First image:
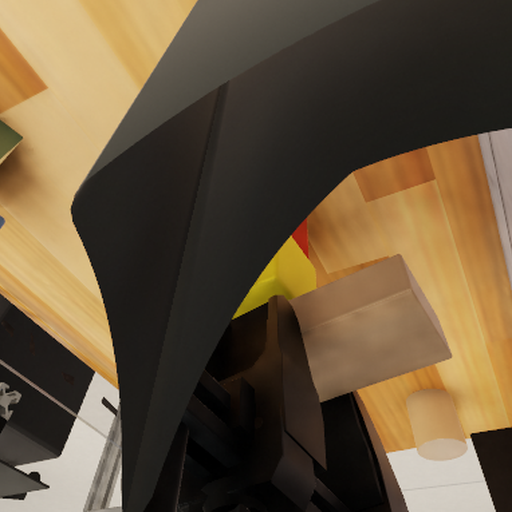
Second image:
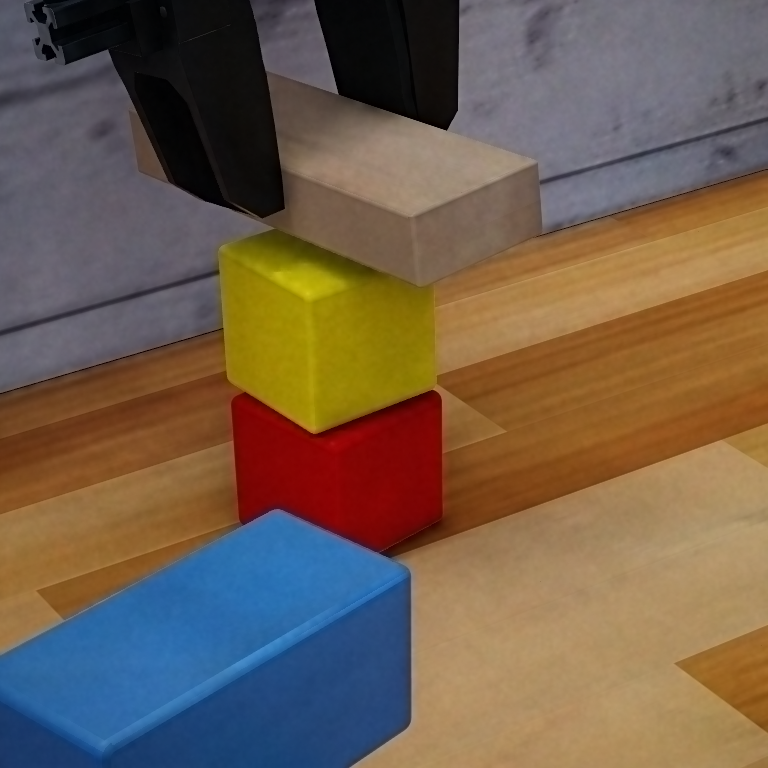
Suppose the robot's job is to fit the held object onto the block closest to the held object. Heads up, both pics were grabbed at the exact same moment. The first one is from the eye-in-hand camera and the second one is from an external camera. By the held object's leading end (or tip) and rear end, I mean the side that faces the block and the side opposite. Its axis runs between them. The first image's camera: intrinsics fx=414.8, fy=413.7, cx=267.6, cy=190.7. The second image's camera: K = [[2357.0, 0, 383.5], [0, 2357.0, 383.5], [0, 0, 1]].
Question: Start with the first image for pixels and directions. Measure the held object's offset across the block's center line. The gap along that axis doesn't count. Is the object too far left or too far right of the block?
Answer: right

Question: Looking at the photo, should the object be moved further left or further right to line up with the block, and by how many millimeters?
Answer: Further left, 8.5 mm

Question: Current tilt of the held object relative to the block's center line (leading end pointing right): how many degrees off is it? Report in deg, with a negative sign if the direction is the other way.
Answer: 0

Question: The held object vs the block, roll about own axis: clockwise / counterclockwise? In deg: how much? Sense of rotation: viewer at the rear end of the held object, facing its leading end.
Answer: 1° counterclockwise

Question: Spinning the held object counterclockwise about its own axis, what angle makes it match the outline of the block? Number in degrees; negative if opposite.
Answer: -1

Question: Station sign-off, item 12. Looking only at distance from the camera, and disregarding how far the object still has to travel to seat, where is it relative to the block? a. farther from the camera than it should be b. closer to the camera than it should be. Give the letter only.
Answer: a

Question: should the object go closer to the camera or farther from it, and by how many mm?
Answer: closer to the camera, 1.8 mm
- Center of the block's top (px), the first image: [258, 320]
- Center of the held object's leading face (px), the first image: [284, 339]
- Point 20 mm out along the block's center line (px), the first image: [254, 378]
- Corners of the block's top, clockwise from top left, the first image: [194, 308], [275, 276], [321, 332], [245, 357]
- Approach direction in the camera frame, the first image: [0.04, -0.57, 0.82]
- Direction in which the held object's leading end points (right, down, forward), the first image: [0.03, -0.50, 0.86]
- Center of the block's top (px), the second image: [324, 247]
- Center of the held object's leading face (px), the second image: [329, 202]
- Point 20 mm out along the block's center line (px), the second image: [319, 147]
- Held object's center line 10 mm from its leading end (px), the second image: [322, 153]
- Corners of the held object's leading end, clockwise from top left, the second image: [137, 173], [254, 127], [545, 233], [420, 291]
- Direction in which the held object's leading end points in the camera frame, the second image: [0.12, 0.88, 0.45]
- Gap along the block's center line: 5.6 mm
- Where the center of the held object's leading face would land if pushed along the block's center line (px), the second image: [331, 229]
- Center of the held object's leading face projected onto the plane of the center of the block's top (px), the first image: [284, 325]
